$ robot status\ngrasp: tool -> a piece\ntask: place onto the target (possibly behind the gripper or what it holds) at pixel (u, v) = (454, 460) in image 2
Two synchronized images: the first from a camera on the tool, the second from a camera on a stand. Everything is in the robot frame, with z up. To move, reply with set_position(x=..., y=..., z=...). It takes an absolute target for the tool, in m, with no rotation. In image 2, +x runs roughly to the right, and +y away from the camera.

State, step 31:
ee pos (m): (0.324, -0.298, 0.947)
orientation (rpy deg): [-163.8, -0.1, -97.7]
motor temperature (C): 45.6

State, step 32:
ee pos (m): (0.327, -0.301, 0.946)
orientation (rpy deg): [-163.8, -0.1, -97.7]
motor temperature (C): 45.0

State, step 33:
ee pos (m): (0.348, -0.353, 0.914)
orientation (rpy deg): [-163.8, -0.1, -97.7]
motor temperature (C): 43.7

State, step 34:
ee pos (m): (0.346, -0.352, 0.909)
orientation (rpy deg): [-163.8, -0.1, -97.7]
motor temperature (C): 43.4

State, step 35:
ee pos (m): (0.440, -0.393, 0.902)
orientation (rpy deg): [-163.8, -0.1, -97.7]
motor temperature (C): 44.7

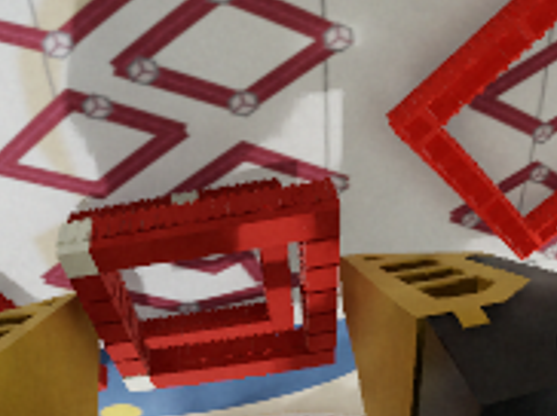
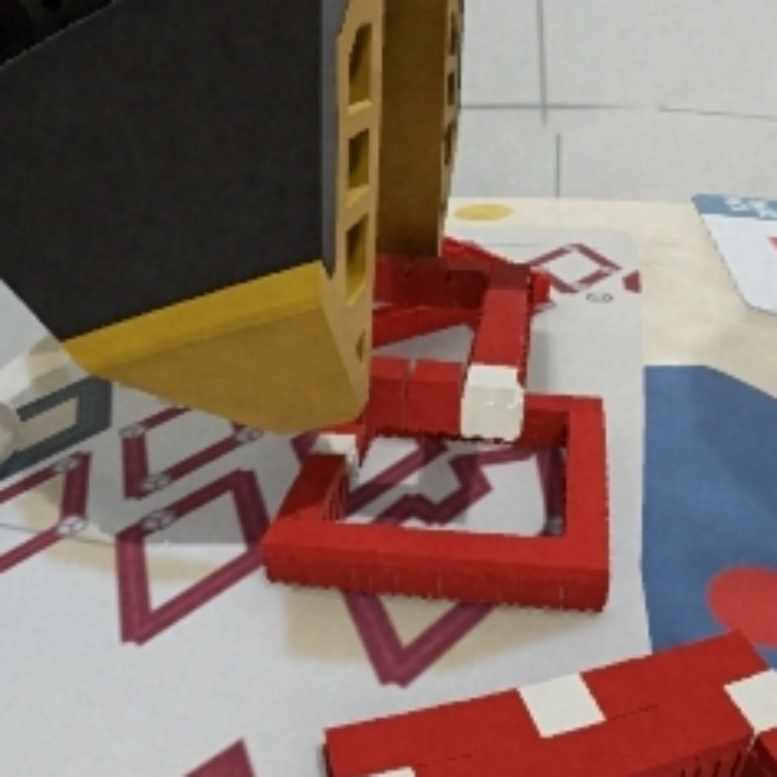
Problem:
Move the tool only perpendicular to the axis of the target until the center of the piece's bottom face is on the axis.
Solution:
set_position(x=0.456, y=-0.403, z=0.902)

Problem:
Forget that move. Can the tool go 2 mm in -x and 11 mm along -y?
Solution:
set_position(x=0.438, y=-0.404, z=0.902)
